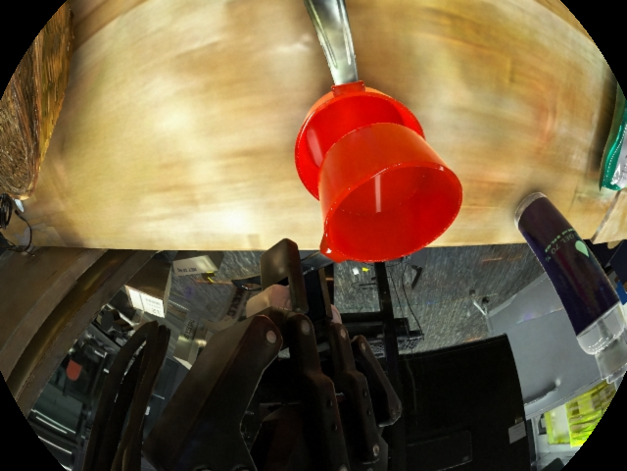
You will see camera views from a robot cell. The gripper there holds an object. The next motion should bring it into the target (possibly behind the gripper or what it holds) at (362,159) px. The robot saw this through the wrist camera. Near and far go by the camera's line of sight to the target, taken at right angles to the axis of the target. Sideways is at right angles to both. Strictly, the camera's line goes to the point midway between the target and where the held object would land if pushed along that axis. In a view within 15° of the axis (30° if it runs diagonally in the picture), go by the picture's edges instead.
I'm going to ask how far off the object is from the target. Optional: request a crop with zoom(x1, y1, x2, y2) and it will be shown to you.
zoom(250, 60, 480, 290)
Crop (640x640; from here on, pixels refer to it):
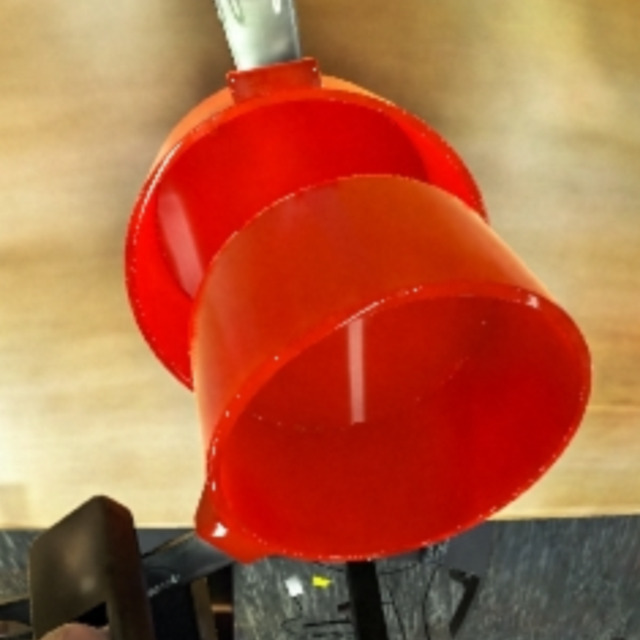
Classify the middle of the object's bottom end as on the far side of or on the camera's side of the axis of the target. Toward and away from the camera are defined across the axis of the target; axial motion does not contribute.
Far side
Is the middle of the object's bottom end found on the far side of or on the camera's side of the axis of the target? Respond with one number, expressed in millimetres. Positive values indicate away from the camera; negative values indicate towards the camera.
5.0
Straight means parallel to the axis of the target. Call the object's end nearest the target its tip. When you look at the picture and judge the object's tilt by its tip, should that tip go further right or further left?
The tip should go further right.
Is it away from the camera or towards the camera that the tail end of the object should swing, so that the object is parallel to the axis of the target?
Towards
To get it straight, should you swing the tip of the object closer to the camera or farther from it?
farther
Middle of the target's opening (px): [314, 276]
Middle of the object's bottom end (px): [350, 318]
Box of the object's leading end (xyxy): [188, 172, 496, 428]
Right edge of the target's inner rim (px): [481, 225]
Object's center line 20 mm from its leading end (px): [386, 395]
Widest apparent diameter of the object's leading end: 319 px
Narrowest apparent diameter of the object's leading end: 243 px
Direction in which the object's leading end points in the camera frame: [-0.11, -0.79, 0.60]
